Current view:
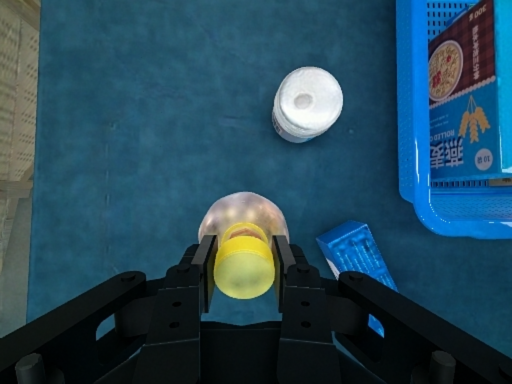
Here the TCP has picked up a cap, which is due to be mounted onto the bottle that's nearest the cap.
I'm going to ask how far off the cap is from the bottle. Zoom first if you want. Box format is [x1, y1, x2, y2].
[200, 190, 310, 300]
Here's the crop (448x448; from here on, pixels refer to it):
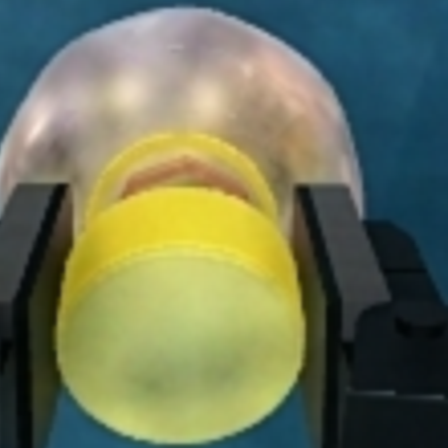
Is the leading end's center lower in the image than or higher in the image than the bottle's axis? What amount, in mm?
0 mm
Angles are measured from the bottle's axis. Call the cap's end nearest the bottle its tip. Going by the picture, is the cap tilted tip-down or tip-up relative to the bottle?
tip-up
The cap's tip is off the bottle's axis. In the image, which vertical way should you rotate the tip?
Down
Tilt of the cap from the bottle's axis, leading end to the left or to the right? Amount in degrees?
0°
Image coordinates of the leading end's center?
(180,281)
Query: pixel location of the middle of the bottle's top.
(182,246)
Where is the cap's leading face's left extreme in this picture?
(64,282)
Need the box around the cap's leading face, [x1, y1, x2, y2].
[64, 182, 296, 372]
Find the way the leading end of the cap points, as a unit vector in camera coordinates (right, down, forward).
[-0.04, -0.41, 0.91]
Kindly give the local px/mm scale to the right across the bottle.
7.0
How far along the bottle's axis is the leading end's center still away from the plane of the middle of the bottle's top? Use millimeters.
Unclear when looking along the axis: roughly 7 to 25 mm. A side view would settle it.
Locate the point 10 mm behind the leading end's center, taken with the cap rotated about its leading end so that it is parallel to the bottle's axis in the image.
(181,299)
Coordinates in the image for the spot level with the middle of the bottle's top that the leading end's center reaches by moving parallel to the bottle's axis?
(179,248)
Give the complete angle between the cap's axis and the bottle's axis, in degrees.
24°
